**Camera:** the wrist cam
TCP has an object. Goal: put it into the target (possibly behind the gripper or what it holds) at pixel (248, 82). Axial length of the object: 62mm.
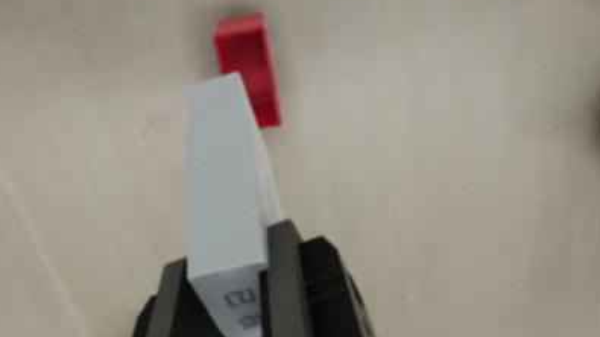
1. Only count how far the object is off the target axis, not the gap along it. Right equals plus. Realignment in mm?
4 mm
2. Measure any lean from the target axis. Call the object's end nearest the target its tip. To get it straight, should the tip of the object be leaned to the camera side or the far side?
Lean it 11° to the far side.
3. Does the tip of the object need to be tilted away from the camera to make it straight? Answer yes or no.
yes
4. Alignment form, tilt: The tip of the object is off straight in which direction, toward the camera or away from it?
The tip is off straight by 11° toward the camera.
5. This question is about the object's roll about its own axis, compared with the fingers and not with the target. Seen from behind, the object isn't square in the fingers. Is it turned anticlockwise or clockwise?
clockwise
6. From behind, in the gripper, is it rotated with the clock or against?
with
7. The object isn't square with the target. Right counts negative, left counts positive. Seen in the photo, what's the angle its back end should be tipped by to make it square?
7°
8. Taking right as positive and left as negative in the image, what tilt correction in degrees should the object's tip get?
7°
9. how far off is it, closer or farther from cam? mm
farther, 4 mm
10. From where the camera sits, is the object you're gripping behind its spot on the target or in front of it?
Behind
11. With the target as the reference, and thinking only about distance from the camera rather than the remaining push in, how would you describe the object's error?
Further from the camera than the target
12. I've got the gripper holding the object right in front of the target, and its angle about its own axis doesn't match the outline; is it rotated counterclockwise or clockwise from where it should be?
It's rotated 6° counterclockwise from where it should be.
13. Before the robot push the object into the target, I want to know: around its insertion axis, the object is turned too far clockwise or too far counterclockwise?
Too far counterclockwise
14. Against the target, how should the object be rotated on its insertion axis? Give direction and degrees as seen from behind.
Clockwise 6°
